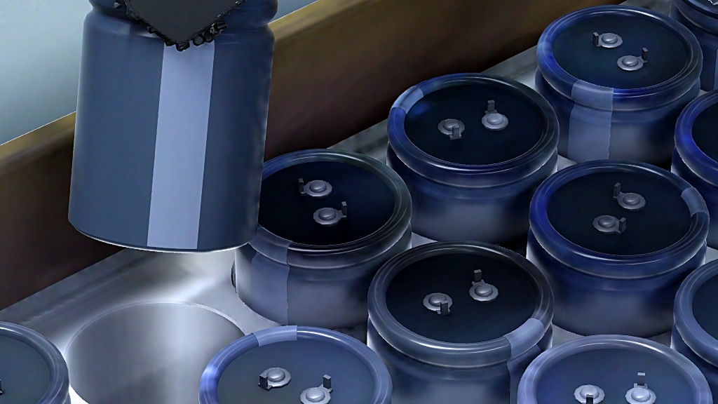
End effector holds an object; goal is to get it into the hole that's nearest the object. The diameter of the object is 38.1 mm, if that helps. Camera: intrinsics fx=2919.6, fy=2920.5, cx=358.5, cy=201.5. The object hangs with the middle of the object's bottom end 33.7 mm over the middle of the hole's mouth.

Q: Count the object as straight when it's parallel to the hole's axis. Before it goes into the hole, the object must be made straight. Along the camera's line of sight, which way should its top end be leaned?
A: Toward the camera
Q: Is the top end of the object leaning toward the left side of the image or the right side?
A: Right side
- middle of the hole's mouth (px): x=159, y=358
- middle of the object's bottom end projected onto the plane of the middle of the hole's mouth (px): x=168, y=360
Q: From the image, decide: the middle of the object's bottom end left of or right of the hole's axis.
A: right
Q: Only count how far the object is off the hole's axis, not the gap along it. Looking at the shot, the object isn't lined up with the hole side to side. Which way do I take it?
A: Left
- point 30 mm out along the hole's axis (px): x=153, y=243
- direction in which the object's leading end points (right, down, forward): [-0.10, 0.97, 0.22]
